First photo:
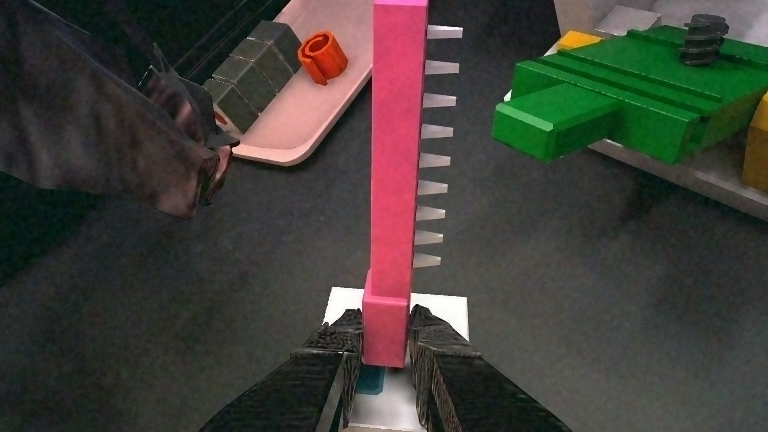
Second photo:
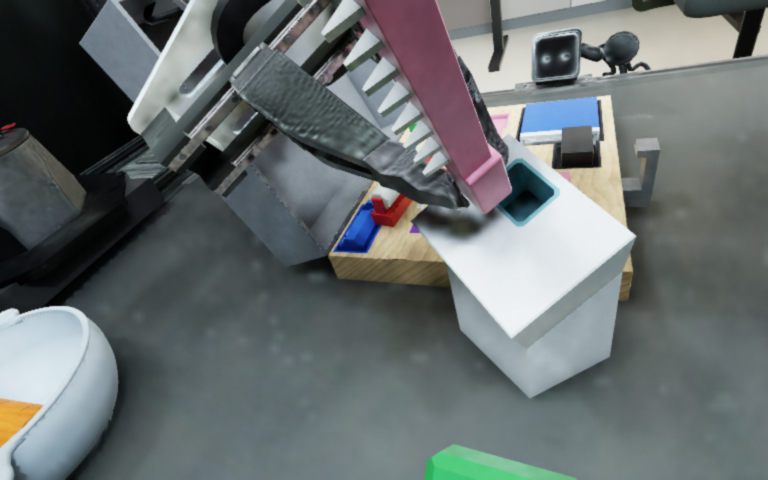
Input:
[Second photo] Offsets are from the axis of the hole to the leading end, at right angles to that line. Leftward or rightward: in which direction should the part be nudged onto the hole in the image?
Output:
Rightward

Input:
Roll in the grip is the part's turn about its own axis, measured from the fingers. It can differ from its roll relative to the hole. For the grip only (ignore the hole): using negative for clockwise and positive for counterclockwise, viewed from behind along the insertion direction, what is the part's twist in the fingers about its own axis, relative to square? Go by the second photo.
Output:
-5.2°

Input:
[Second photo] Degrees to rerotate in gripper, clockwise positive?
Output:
-5.2°
